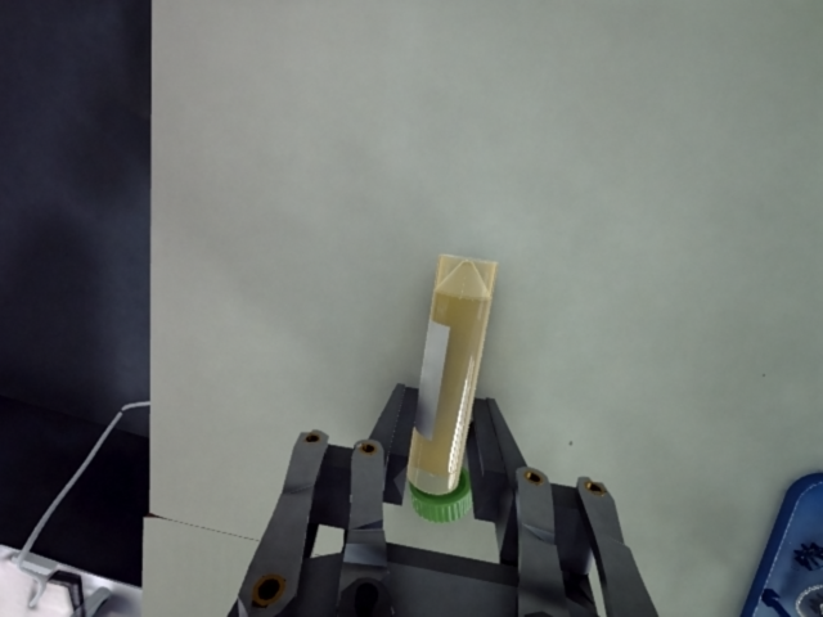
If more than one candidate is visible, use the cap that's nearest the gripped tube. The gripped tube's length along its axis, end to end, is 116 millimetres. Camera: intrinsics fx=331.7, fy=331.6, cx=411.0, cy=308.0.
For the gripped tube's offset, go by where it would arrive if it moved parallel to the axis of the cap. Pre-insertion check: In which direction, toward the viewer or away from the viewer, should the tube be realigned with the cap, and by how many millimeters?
Away from the viewer, 3.9 mm
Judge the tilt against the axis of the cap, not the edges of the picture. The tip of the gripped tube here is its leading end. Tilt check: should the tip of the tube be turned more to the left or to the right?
right
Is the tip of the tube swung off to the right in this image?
No.
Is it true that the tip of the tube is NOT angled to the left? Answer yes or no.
no
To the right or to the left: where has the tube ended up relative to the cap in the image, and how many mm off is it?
To the left, 3.8 mm
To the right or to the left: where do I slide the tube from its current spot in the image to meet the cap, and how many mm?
To the right, 3.8 mm
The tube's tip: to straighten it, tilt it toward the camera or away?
Toward, by 1.8°.
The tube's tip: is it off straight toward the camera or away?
Away, by 1.8°.
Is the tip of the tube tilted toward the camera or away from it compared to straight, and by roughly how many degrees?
Away from the camera, 1.8°
